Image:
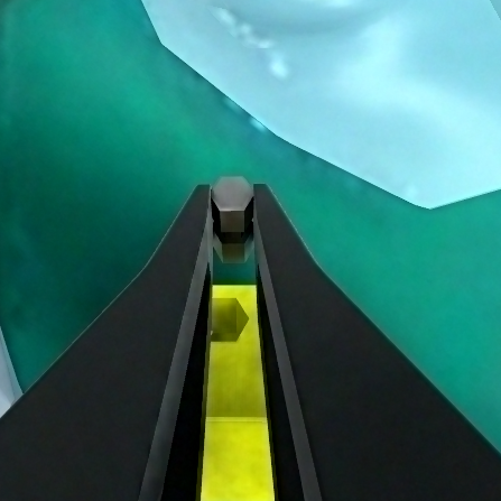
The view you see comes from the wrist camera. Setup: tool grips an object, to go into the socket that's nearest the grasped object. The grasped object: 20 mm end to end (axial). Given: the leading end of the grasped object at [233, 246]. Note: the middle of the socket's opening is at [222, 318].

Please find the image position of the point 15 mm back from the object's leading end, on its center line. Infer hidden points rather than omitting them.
[232, 205]

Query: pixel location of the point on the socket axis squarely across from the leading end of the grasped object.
[220, 245]

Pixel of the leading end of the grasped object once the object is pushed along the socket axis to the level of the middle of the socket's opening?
[235, 320]

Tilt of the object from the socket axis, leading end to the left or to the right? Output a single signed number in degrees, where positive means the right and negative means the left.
1

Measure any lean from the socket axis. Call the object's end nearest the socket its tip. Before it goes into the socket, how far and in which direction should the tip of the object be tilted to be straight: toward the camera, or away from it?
15° toward the camera

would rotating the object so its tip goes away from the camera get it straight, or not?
no

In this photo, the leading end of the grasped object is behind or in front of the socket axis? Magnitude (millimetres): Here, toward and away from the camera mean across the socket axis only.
In front, 0.5 mm
